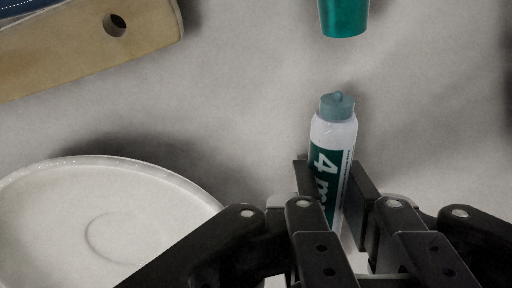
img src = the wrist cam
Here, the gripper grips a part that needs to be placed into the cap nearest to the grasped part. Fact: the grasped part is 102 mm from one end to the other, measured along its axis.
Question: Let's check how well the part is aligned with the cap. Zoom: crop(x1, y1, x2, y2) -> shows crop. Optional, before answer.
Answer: crop(240, 0, 460, 220)
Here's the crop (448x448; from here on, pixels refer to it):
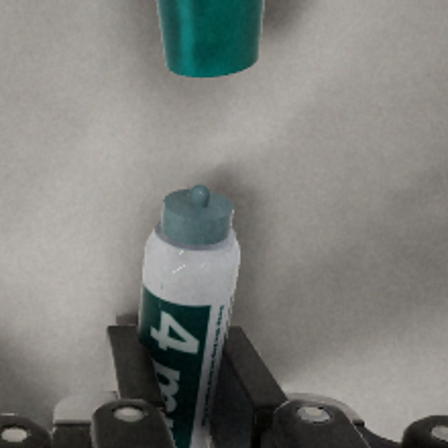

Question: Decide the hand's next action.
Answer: Tilt the part's back end 8° right and 5° farther from the camera, pivoting on its leading end. Move the part 2 mm right. Then slide it straight in.
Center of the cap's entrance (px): (211, 60)
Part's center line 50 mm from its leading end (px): (172, 403)
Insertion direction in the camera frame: [-0.15, -0.81, -0.57]
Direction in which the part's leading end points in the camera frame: [0.01, -0.85, -0.53]
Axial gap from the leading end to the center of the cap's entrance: 23 mm
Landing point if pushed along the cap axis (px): (196, 61)
